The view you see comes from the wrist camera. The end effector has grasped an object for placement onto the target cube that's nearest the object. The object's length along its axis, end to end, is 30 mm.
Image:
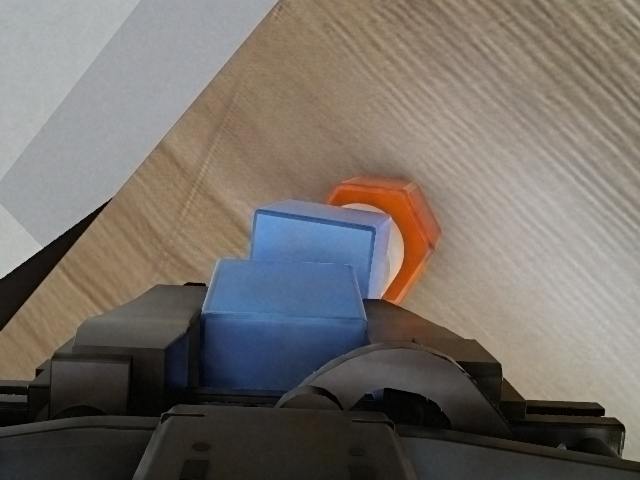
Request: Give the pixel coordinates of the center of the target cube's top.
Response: x=307, y=276
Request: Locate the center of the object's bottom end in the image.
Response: x=282, y=323
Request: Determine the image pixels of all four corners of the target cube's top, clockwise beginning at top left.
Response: x=253, y=207, x=378, y=227, x=361, y=345, x=240, y=322
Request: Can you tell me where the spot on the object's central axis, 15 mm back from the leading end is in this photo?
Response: x=281, y=354
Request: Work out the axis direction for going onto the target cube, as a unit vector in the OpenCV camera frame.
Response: [0.22, -0.14, 0.97]
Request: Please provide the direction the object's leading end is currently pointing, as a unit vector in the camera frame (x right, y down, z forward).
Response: [-0.04, -0.29, 0.96]
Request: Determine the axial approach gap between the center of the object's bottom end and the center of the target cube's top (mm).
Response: 15.1
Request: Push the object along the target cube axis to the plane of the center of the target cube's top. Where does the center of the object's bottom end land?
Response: x=299, y=307
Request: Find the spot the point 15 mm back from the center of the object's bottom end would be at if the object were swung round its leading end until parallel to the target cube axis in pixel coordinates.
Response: x=261, y=342
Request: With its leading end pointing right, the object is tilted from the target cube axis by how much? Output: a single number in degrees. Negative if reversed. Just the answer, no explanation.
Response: -14.8
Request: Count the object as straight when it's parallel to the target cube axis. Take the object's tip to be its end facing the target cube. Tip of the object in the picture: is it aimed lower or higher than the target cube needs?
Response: higher
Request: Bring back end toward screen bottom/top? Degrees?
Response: Toward screen top, 8.6°
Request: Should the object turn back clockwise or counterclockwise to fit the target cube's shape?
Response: clockwise
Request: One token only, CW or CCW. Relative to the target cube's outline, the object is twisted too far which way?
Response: CCW
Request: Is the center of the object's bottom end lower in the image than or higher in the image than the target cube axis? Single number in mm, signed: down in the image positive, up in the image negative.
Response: 7.5
